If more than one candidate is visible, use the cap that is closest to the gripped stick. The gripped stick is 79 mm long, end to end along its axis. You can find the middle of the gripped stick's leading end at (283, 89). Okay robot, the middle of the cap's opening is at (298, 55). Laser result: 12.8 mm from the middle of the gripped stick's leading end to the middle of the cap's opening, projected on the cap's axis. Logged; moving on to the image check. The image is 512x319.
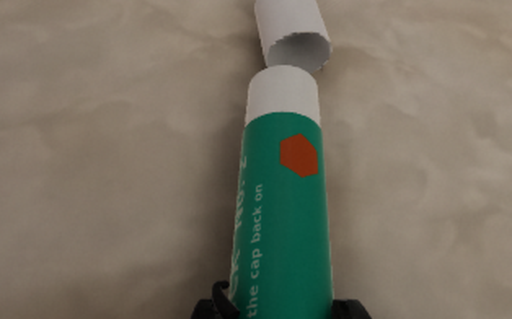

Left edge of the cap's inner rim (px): (267, 63)
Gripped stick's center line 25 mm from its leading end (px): (282, 170)
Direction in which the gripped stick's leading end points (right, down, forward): [-0.02, -0.69, 0.72]
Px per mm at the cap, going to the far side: 2.3
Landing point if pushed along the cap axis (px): (274, 53)
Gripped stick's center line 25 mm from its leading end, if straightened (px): (303, 174)
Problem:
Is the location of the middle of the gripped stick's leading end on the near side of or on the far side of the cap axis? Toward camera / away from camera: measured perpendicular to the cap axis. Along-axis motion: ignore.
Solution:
Near side
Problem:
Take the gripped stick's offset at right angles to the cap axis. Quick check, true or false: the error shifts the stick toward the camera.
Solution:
True
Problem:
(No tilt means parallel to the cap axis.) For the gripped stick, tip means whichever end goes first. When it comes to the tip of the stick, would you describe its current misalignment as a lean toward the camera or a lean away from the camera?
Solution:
Away
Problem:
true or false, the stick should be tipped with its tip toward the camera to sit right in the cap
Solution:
true
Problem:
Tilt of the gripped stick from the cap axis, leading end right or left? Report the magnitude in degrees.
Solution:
10 degrees right
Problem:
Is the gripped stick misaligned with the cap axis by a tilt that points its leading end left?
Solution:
No
